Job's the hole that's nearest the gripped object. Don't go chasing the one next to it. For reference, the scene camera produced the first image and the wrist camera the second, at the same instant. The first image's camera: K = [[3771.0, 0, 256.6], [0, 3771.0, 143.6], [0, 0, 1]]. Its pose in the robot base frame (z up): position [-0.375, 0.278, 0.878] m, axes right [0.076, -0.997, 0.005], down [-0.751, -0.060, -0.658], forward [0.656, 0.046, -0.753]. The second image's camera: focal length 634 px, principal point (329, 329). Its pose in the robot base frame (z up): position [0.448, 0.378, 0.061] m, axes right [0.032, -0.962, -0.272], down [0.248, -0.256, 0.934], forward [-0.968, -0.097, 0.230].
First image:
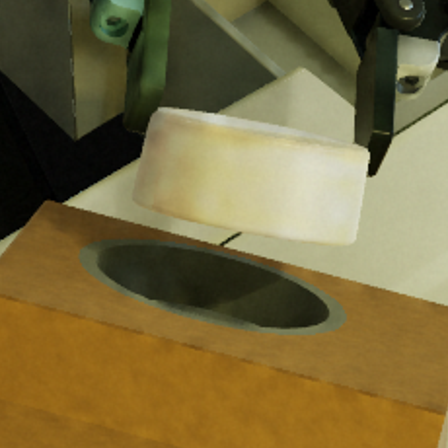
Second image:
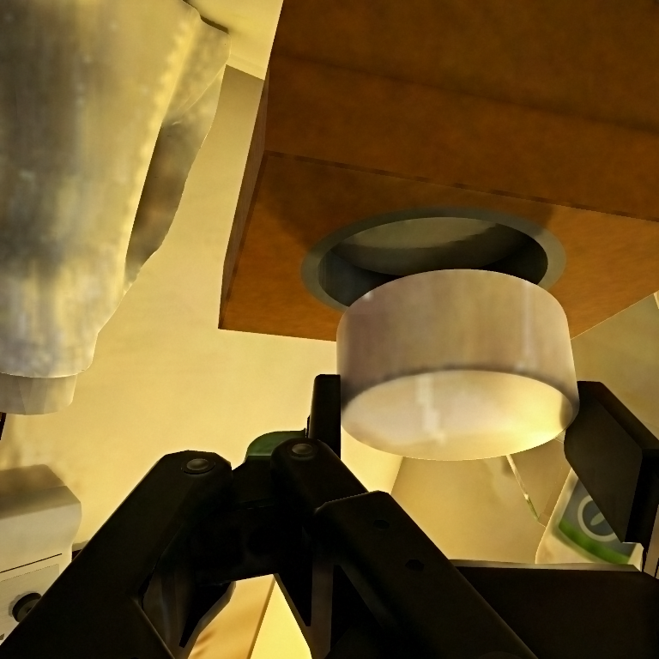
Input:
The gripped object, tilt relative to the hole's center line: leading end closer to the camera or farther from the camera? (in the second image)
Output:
Farther

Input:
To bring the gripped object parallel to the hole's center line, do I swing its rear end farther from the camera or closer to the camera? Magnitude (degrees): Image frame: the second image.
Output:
9.8° farther

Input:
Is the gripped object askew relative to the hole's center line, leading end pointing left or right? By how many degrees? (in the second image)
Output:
0.8° left

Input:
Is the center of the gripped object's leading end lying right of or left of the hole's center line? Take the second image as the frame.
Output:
Right

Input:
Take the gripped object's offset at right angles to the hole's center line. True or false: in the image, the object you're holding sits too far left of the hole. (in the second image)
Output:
False

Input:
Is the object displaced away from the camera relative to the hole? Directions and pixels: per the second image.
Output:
No
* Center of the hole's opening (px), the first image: (212, 285)
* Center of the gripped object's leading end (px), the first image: (242, 223)
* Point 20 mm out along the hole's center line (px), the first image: (229, 216)
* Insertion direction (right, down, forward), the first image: [-0.23, 0.95, 0.22]
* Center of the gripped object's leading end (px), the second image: (448, 332)
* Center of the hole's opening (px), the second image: (429, 276)
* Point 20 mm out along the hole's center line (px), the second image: (432, 341)
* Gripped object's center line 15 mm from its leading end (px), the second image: (451, 381)
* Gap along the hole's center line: 18.0 mm
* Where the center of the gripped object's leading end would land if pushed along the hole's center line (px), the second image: (445, 273)
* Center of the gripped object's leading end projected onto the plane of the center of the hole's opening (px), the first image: (226, 286)

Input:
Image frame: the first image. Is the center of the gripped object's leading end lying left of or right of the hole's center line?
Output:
Right
